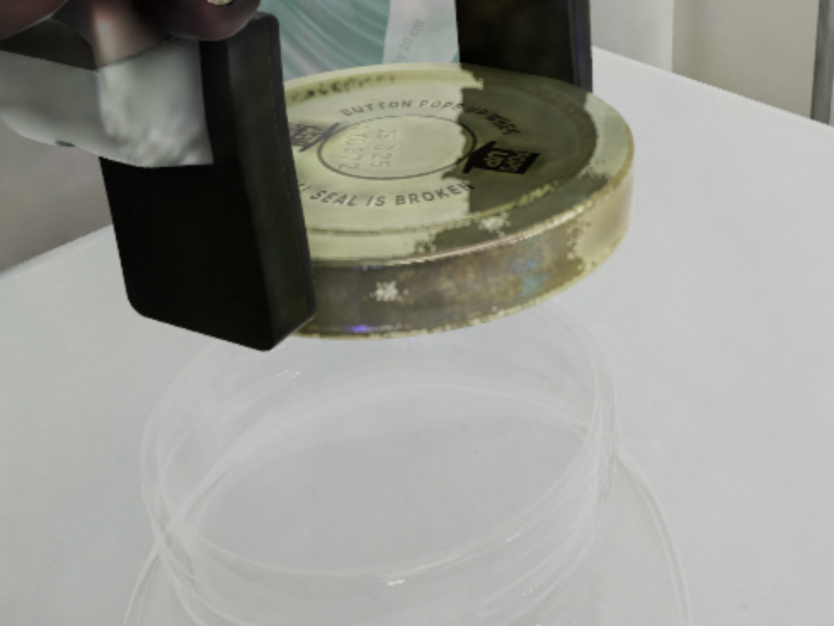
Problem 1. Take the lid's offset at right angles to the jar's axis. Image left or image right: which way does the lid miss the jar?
Image right
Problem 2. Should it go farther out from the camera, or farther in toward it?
Farther in toward the camera, 20 mm.
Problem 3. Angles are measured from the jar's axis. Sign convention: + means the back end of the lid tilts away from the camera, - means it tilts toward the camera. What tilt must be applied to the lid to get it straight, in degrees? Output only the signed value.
-4
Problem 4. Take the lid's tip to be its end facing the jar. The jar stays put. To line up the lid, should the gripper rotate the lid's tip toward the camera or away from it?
Rotate the tip 4° away from the camera.
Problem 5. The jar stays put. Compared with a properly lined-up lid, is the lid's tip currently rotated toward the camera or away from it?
The tip is rotated 4° toward the camera.
